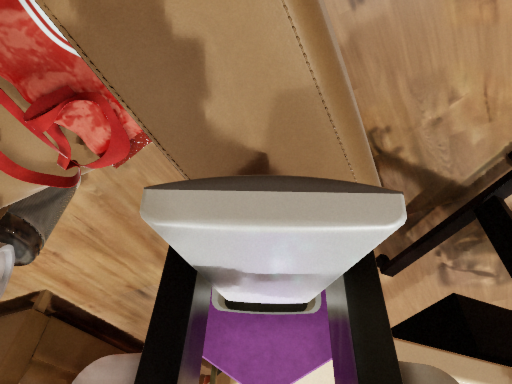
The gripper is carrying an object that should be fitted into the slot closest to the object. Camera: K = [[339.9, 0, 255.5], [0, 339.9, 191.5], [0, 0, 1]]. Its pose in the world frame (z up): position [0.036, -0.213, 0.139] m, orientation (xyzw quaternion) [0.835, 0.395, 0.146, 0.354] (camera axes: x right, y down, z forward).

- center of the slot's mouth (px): [266, 294]
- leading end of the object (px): [267, 292]
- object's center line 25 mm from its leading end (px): [267, 282]
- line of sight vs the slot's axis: 3 degrees
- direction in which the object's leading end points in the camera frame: [0.03, 0.39, 0.92]
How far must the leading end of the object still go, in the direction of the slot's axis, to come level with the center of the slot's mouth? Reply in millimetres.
Hard to tell when looking along the axis: roughly 0 to 8 mm. A side view would settle it.
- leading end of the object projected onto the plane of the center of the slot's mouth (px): [267, 293]
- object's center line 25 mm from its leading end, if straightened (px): [268, 287]
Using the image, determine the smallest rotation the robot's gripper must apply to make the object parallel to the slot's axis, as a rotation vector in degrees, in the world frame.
[2, 2, 0]
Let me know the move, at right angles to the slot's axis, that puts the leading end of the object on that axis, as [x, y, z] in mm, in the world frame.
[-0.2, -0.5, 0.3]
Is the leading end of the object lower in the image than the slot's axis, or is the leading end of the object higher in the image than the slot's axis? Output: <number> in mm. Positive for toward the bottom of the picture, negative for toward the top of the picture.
-0.4
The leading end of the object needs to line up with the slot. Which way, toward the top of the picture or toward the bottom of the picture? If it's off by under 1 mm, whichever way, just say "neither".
neither
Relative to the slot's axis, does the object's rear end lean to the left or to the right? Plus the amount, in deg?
0 degrees
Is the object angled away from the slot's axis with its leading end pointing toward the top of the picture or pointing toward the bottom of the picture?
down
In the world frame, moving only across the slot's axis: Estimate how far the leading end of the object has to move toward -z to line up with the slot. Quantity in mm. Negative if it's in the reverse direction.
-0.3
